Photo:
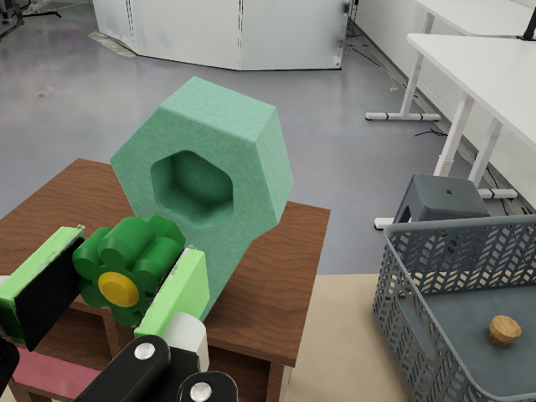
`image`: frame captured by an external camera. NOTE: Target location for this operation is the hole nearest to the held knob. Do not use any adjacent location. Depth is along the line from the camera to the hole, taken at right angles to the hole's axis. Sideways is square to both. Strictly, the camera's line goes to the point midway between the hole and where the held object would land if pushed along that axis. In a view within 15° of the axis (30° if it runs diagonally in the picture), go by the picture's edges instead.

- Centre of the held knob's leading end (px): (161, 237)
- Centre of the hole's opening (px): (192, 192)
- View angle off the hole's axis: 41°
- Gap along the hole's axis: 31 mm
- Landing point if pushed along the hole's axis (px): (191, 195)
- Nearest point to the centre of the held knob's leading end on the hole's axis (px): (161, 234)
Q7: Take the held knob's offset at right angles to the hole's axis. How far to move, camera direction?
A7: 2 mm toward the camera.
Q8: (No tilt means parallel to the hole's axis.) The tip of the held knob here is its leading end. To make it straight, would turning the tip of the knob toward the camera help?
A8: Yes
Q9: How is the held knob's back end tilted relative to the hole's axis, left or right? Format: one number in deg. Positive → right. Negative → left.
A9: -3
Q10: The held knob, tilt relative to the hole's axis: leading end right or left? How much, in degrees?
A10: Right, 3°
